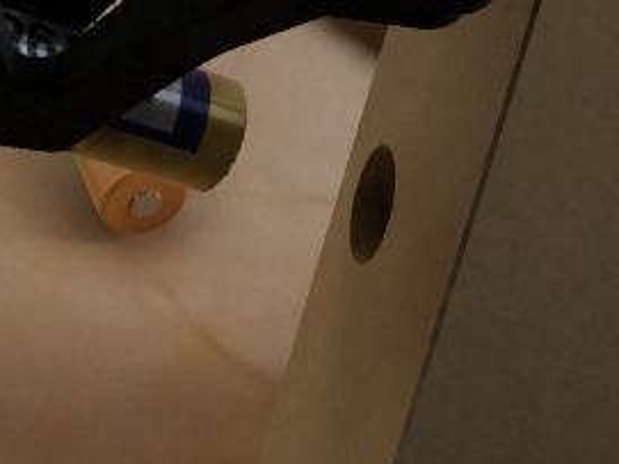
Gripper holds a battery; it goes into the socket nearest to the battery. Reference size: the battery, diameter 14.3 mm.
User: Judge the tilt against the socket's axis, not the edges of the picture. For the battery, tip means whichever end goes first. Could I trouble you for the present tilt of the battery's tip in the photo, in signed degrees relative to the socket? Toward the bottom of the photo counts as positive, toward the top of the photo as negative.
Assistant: +5°
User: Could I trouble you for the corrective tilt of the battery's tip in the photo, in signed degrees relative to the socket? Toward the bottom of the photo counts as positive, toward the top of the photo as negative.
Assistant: -5°
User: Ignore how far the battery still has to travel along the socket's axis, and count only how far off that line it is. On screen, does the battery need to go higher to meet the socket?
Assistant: No
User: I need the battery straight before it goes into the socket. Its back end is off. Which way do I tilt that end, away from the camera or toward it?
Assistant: Away from the camera.
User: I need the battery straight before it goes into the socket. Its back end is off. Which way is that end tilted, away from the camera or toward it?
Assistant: Toward the camera.
